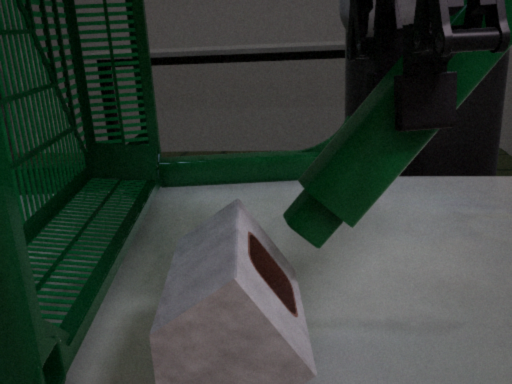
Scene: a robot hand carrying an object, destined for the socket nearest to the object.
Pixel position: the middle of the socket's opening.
(272,272)
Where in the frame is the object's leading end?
(300,232)
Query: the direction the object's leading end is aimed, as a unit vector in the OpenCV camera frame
[-0.63, 0.77, 0.13]
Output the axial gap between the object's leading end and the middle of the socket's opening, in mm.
13.6 mm
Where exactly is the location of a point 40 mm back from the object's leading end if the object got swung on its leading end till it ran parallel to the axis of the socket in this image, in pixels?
(392,170)
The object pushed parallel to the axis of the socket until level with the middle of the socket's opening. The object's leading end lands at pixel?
(270,252)
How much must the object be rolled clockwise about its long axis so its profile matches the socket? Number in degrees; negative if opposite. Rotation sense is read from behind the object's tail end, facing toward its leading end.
-1
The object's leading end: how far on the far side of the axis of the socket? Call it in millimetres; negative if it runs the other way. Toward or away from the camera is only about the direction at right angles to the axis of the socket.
16.1
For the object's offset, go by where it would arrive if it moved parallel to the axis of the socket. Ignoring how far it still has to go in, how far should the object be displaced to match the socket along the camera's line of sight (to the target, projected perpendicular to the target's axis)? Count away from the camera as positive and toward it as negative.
-16.1 mm
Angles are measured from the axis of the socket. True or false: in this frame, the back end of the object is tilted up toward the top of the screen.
True
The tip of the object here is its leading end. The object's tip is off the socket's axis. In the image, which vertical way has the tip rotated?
Down
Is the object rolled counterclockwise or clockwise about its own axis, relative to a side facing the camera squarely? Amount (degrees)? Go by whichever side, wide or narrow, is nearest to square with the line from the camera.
Counterclockwise, 20°
